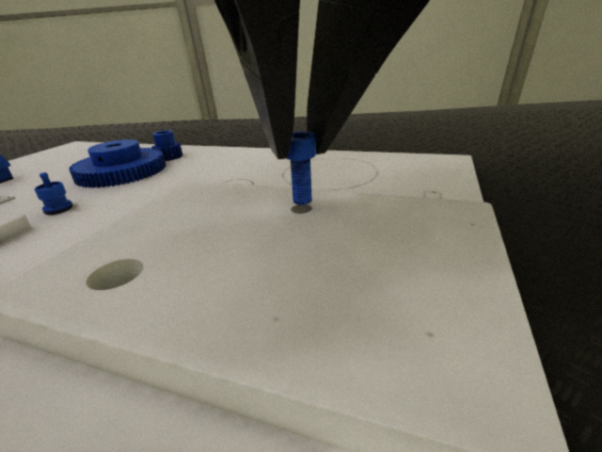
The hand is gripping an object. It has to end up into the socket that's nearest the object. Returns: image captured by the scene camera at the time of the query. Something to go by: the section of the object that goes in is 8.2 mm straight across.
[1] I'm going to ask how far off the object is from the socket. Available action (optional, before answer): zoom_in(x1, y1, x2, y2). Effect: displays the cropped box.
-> zoom_in(260, 130, 370, 240)
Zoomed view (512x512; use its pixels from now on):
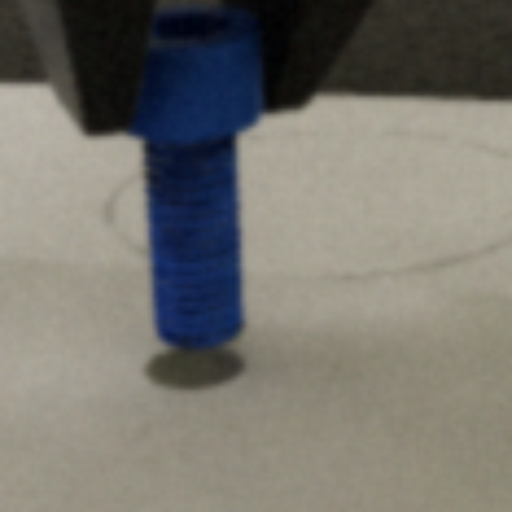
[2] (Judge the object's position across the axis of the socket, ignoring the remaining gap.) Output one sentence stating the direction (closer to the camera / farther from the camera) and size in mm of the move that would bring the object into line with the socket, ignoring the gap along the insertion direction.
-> Move it 2.4 mm closer to the camera.
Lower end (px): (199, 328)
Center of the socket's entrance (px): (194, 365)
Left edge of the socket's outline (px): (145, 369)
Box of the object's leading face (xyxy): [154, 308, 243, 349]
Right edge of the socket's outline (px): (243, 362)
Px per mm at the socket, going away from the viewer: 4.6
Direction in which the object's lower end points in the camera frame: [0.05, 0.85, 0.52]
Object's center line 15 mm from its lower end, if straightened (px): (188, 172)
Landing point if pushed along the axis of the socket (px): (200, 354)
